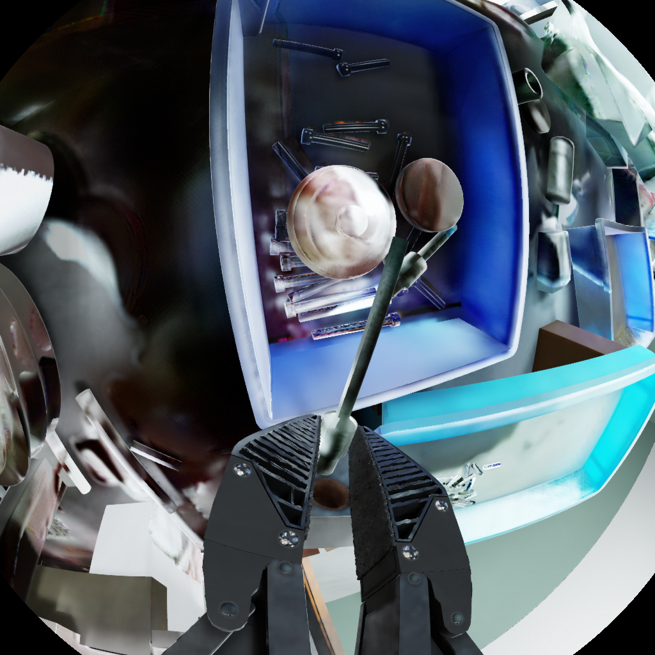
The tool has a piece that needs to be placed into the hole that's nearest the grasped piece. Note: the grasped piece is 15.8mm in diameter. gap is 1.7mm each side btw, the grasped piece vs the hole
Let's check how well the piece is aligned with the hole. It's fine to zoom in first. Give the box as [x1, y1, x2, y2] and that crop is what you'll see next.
[210, 320, 410, 520]
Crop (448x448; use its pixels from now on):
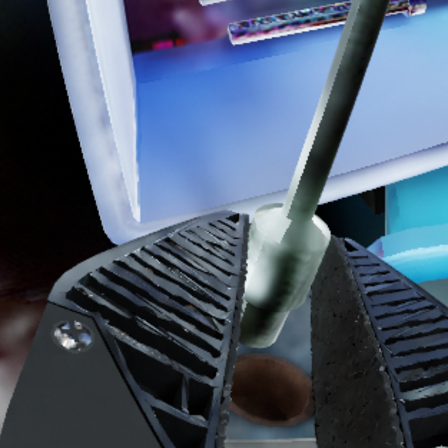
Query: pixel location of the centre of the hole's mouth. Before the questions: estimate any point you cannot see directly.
(267, 388)
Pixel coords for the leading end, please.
(252, 330)
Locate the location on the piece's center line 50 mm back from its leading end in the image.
(323, 139)
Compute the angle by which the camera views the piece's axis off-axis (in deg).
48°
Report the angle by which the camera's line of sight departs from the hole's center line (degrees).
46°
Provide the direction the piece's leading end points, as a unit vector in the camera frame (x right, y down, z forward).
[-0.27, 0.93, 0.25]
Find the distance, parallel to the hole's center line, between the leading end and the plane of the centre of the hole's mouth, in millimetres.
8.0 mm
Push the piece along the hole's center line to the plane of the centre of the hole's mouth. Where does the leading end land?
(243, 355)
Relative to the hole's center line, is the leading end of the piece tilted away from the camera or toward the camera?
Away
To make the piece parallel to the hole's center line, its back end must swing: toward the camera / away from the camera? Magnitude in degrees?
Away, 2°
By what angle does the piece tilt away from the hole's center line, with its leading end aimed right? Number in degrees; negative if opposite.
-1
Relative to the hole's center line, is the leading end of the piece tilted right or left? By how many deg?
Left, 1°
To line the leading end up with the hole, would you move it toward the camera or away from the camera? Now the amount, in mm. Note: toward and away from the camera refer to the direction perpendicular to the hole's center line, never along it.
Toward, 7.9 mm
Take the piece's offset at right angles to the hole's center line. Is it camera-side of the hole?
No.
